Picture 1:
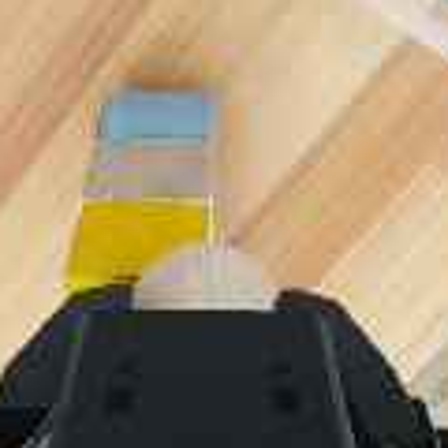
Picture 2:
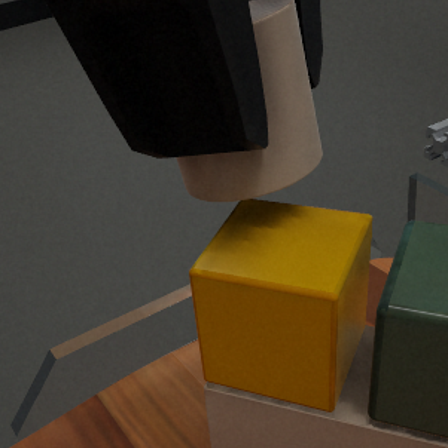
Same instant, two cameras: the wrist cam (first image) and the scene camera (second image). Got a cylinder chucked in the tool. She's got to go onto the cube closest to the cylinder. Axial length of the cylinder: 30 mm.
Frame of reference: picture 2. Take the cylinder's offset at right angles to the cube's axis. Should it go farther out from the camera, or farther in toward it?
Farther in toward the camera, 17.1 mm.
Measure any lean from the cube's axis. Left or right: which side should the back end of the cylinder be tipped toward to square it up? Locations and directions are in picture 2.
Right
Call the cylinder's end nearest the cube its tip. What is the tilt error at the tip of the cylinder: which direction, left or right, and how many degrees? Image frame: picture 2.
Right, 10°
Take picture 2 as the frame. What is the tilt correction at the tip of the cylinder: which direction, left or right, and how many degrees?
Left, 10°
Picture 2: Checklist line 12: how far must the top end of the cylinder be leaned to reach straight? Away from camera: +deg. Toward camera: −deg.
-5°
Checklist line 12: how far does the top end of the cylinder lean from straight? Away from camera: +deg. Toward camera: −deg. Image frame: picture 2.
5°
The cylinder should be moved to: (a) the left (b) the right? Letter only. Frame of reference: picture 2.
b
